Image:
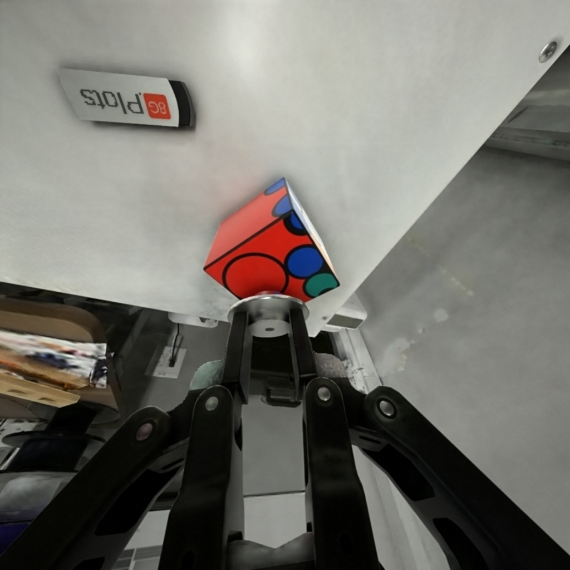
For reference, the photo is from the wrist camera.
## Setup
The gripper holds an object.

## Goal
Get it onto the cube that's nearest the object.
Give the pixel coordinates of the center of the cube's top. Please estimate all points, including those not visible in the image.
(276, 278)
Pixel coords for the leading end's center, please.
(268, 299)
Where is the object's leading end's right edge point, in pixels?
(285, 298)
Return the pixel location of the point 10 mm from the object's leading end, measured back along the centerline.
(269, 315)
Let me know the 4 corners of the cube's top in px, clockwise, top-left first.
(201, 270), (293, 209), (341, 286), (265, 322)
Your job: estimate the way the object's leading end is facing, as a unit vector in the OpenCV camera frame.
[-0.08, -0.83, 0.56]
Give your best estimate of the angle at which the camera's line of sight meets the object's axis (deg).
60
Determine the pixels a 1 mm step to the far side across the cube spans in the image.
1.4
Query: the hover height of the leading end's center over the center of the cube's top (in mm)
5.2
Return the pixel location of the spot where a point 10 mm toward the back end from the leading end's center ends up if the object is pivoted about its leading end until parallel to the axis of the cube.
(268, 313)
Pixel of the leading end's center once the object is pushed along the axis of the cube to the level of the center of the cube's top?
(268, 293)
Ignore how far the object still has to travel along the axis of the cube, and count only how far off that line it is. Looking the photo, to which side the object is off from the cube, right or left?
Left
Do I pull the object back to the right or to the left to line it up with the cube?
right
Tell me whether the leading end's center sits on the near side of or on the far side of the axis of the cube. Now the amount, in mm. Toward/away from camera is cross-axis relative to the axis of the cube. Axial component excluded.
11.0 mm to the far side
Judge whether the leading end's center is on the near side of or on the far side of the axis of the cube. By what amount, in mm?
11.0 mm to the far side
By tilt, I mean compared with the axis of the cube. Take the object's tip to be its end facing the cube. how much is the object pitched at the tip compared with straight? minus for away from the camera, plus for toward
+14°
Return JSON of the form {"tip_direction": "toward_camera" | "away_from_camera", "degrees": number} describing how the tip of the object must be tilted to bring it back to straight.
{"tip_direction": "away_from_camera", "degrees": 14}
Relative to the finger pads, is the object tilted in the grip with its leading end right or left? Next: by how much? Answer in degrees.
0°
